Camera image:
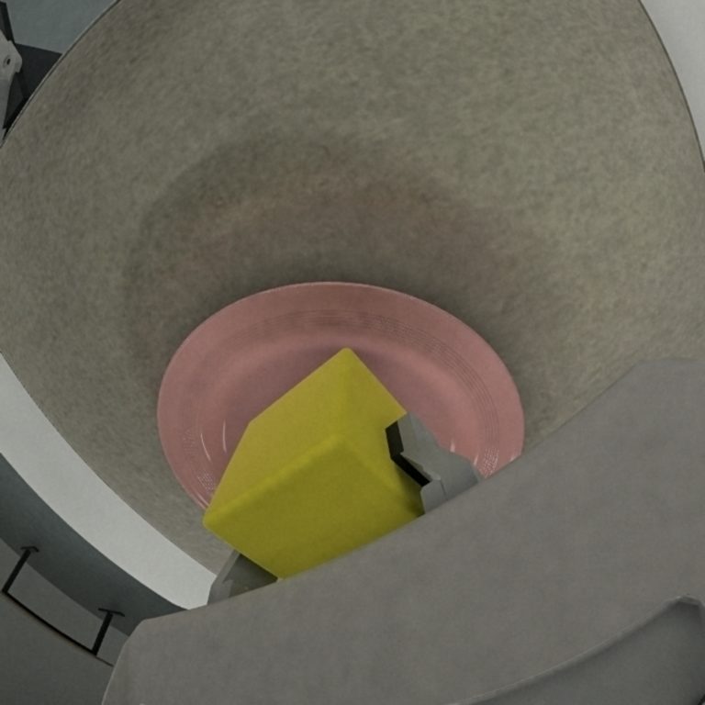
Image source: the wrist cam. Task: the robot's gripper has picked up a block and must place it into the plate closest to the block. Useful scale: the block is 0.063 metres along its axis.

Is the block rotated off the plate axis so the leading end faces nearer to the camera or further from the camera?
Further
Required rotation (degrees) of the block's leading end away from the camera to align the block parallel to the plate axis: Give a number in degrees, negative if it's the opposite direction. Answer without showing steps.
-6
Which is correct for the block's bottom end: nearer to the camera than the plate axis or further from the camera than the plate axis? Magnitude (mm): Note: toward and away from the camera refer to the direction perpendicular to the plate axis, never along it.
Nearer, 34.1 mm
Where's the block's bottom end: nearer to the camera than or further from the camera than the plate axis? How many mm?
Nearer, 34.1 mm
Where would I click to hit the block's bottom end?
(340, 432)
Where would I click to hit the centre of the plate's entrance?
(335, 472)
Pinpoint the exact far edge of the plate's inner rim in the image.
(327, 561)
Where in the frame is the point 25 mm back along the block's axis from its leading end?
(337, 468)
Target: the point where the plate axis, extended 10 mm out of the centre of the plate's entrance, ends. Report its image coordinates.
(334, 487)
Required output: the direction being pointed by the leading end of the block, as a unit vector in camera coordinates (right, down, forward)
[0.02, -0.36, 0.93]
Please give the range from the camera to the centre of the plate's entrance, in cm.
18.6 cm
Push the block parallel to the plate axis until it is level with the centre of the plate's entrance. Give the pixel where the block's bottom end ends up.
(341, 422)
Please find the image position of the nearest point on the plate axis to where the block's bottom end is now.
(334, 483)
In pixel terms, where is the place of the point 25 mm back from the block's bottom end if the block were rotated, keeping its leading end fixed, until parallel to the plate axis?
(336, 473)
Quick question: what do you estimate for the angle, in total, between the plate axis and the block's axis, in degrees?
6°
